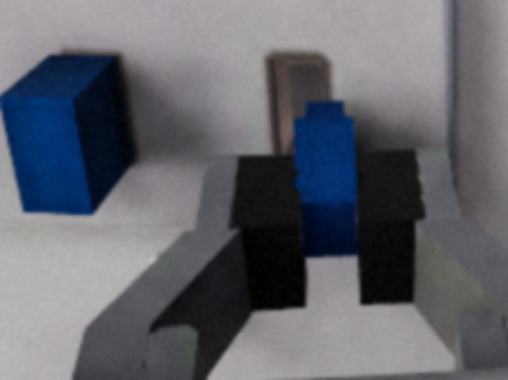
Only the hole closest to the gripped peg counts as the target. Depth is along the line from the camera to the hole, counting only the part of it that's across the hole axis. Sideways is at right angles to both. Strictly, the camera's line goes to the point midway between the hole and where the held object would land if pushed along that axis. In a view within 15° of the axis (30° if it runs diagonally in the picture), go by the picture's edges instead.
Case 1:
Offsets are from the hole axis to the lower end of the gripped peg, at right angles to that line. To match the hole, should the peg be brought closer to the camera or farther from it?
Closer
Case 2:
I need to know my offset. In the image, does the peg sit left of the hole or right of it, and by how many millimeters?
Right of it, 6.5 mm
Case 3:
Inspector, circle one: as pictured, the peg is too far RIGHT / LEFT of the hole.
Right
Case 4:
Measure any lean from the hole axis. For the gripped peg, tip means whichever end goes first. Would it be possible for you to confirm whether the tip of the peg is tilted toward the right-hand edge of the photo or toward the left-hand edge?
It is tilted toward the left-hand edge.
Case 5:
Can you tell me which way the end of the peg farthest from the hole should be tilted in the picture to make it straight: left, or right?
Left
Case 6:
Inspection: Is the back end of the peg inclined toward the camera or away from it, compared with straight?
The back end is inclined 4° toward the camera.
